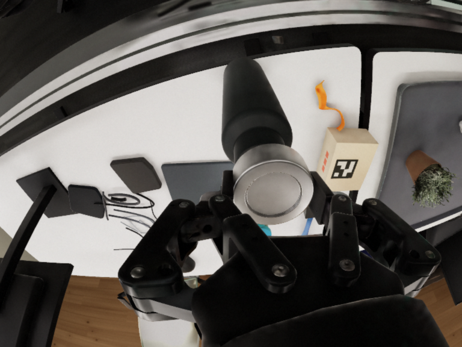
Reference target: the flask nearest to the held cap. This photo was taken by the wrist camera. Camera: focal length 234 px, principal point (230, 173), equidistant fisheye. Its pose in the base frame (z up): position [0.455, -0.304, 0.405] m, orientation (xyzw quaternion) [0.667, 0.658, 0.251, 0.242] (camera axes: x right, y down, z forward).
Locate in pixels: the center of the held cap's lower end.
(269, 177)
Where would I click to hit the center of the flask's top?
(262, 167)
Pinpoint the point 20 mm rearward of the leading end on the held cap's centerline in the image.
(273, 194)
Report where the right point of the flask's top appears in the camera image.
(290, 162)
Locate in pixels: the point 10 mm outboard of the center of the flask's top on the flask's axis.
(264, 175)
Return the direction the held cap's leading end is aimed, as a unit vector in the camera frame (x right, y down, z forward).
[0.00, -0.56, 0.83]
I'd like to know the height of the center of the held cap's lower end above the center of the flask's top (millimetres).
27 mm
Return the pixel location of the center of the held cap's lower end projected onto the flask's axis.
(266, 190)
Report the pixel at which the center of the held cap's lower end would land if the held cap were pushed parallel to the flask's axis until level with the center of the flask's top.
(265, 155)
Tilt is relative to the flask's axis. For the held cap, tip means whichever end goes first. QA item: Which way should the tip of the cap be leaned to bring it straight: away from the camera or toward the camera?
The tip should be leaned 7° toward the camera.
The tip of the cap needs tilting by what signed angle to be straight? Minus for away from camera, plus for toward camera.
+7°
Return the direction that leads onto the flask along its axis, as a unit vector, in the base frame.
[0.00, 0.00, -1.00]
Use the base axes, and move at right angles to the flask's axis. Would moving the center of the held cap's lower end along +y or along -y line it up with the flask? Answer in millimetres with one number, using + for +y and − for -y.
-1
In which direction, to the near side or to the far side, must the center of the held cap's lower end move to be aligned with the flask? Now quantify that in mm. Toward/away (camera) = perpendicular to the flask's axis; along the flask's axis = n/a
Far side, 12 mm
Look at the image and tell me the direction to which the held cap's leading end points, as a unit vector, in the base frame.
[0.12, 0.02, -0.99]
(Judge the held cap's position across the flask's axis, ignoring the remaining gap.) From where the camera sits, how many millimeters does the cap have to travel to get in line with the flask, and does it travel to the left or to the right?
4 mm, to the left
